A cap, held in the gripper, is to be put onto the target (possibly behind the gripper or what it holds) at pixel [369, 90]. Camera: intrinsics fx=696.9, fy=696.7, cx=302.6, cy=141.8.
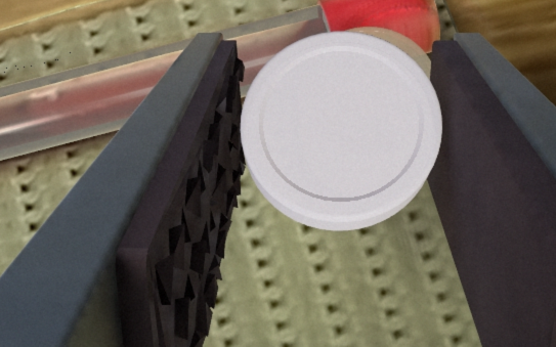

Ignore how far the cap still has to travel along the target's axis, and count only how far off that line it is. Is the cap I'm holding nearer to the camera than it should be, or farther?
It's nearer than it should be.
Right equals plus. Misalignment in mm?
-2.6 mm
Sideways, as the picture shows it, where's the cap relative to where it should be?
Too far left
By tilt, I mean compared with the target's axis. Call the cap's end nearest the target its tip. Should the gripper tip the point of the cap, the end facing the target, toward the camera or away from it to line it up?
Away from it
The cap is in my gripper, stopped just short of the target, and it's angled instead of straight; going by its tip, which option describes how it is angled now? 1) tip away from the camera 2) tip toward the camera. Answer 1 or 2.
2
